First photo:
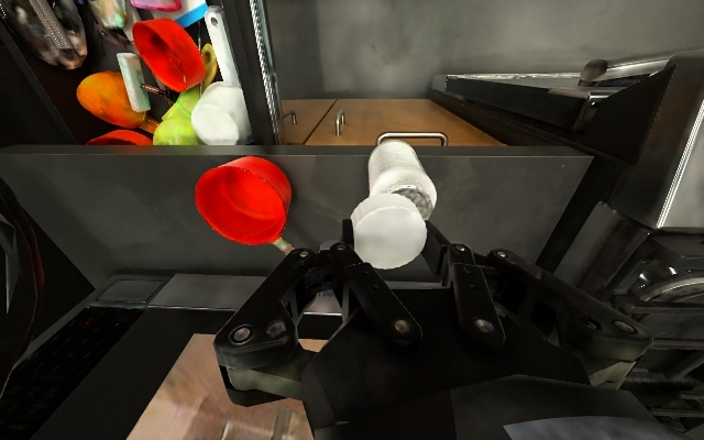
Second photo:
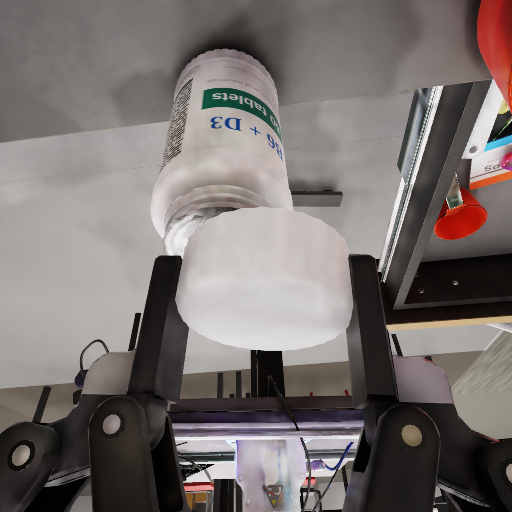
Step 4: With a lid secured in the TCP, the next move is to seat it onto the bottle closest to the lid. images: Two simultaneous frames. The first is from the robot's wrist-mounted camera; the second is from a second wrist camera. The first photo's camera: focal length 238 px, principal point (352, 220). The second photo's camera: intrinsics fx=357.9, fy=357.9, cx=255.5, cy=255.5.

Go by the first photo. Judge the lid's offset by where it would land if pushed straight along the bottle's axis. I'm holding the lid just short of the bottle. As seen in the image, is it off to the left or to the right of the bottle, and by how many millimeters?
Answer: To the left, 16.4 mm
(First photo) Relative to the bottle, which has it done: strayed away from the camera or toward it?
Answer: away
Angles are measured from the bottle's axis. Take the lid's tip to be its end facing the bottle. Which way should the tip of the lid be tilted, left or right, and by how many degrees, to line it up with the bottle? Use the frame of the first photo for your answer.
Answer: Right, 6.3 degrees
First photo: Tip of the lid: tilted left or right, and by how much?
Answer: Left by 6.3°
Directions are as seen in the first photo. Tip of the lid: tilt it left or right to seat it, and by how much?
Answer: Right by 6.3°
